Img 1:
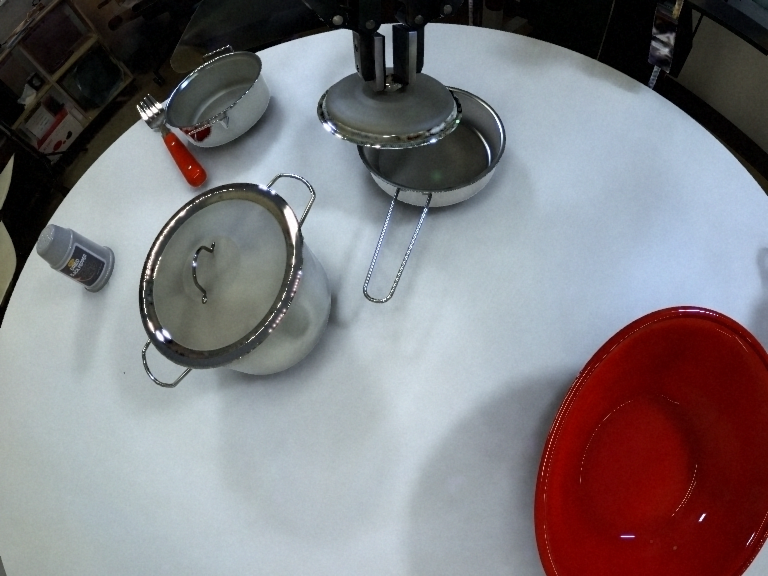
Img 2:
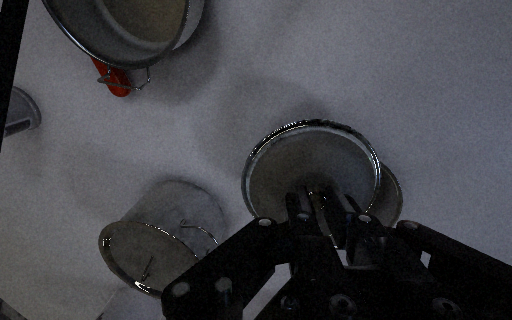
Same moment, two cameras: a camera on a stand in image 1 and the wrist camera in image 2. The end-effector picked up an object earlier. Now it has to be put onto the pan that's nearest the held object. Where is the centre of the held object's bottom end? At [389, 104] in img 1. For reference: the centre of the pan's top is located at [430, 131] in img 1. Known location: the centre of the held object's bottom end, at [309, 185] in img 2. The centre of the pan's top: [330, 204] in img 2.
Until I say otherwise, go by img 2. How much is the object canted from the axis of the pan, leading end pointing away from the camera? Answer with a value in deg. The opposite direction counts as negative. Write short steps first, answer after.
Leading end at [309, 185]
20 mm back along its center line: [314, 202]
If it were straight, that would be at [308, 204]
The difference has a component of 1.9 px towards the camera
At about 1.26 px/mm, that's 1.9 / 1.26 = 1.5 mm
Its tail end leans asin(1.5 / 20) = 4° that way, so its leading end points away from the camera
Final answer: 4

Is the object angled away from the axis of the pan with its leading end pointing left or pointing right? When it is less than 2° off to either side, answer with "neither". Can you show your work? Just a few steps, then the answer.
Leading end at [309, 185]
20 mm back along its center line: [314, 202]
If it were straight, that would be at [308, 204]
The difference has a component of 6.7 px right
At about 1.64 px/mm, that's 6.7 / 1.64 = 4.1 mm
Its tail end leans asin(4.1 / 20) = 12° that way, so its leading end points left
Final answer: left

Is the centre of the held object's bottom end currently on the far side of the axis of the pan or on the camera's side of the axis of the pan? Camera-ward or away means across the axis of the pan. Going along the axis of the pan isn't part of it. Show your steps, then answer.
Img 2: leading end at [309, 185], pan at [330, 204]
Img 1: leading end at [389, 104], pan at [430, 131]
Let g be the gap along the axis, d the offset away from img 2's camera, and s the offset to the right in img 2
s ≈ -15.3 mm
In img 2 it looks -12.4 mm out along the axis: 0.63 g + 0.78 d + 0.04 s = -12.4
In img 1 it looks 20.5 mm out along the axis: 0.68 g - 0.65 d + 0.34 s = 20.5
Solving: g = 13.2 mm, d = -25.8 mm
Final answer: camera's side
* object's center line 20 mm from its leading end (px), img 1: [390, 78]
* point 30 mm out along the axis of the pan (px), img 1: [428, 98]
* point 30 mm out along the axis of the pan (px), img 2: [331, 232]
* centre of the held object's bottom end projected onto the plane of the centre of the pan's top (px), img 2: [310, 175]
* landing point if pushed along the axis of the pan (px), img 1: [392, 117]

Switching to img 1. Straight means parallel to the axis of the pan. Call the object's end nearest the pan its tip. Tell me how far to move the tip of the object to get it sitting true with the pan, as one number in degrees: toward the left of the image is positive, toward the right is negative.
-9°

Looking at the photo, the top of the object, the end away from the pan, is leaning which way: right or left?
right

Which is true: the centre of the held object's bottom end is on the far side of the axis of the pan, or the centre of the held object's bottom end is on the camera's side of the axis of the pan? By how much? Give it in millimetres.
far side, 17.5 mm

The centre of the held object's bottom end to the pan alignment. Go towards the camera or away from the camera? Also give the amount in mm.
towards, 17.5 mm
